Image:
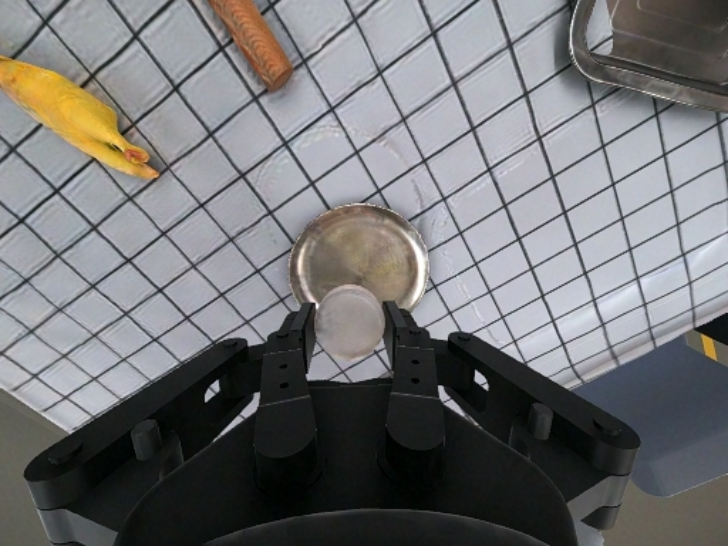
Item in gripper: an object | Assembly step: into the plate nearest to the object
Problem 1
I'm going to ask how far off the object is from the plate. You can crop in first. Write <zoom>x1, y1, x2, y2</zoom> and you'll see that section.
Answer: <zoom>170, 110, 520, 460</zoom>
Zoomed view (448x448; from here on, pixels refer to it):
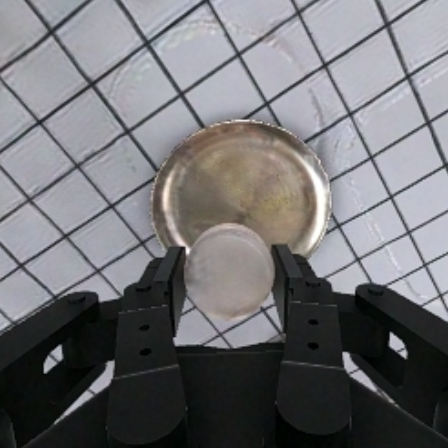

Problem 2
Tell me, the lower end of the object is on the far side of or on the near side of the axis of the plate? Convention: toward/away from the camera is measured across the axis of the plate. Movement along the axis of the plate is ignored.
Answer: Near side

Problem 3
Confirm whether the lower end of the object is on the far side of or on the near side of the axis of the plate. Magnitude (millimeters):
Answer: 17.2 mm to the near side

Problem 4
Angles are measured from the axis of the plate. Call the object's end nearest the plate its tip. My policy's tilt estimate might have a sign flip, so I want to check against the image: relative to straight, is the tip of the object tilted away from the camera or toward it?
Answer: The tip is tilted away from the camera.
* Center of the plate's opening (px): [243, 211]
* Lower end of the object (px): [229, 264]
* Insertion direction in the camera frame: [-0.05, -0.37, 0.93]
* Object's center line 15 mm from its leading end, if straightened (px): [229, 283]
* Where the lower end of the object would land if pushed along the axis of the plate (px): [229, 191]
